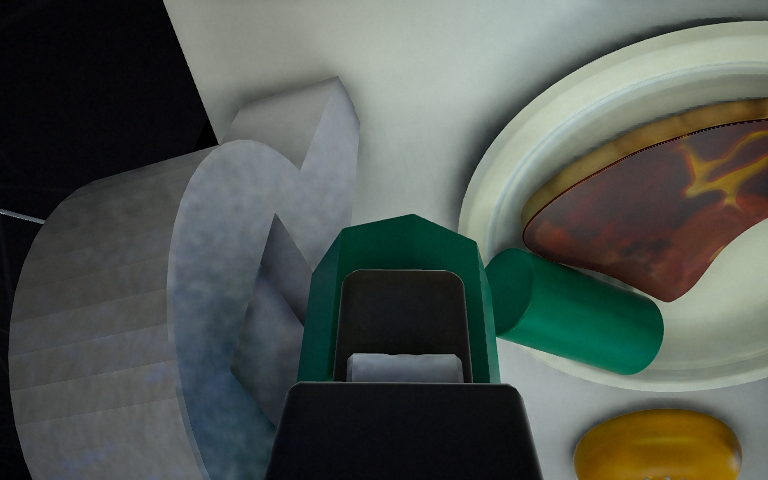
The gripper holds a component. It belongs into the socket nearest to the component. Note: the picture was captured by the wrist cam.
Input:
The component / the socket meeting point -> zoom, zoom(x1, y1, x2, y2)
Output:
zoom(170, 100, 550, 480)
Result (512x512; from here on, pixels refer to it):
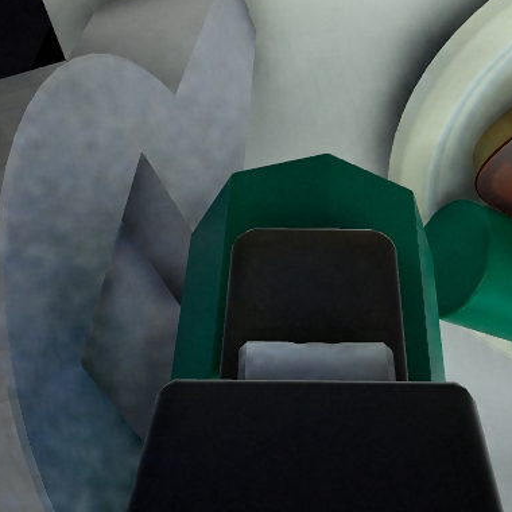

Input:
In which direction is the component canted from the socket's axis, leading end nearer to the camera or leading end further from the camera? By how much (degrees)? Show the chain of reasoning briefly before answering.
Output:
Leading end at x=195, y=356
30 mm back along its center line: x=381, y=324
If it were straight, that would be at x=377, y=323
The difference has a component of 5.3 px further from the camera
At about 1.68 px/mm, that's 5.3 / 1.68 = 3.2 mm
Its back end leans asin(3.2 / 30) = 6° that way, so its leading end points nearer to the camera
=> 6° nearer

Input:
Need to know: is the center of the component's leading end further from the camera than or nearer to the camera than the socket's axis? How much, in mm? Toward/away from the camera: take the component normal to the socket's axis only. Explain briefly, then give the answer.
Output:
Leading end at x=195, y=356, socket at x=172, y=330
Gap along the axis ≈ 3.1 mm
Pushed straight in, it lands at x=177, y=359
Its miss has a component of 0.3 px nearer to the camera
Scale that way ≈ 2.77 px/mm
Offset = 0.3 / 2.77 = 0.1 mm
=> 0.1 mm nearer

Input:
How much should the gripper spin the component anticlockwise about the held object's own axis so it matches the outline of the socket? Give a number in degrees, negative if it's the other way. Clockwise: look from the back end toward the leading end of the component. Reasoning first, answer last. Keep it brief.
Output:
Across its leading end, its midline runs from x=181, y=467 to x=206, y=264
Matched to the socket, that would run from x=182, y=467 to x=206, y=263
So it's rolled about 1° clockwise
=> 1

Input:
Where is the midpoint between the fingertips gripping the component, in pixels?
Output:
x=310, y=342

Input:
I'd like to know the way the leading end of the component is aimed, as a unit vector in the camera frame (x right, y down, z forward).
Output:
[-0.96, 0.20, 0.21]
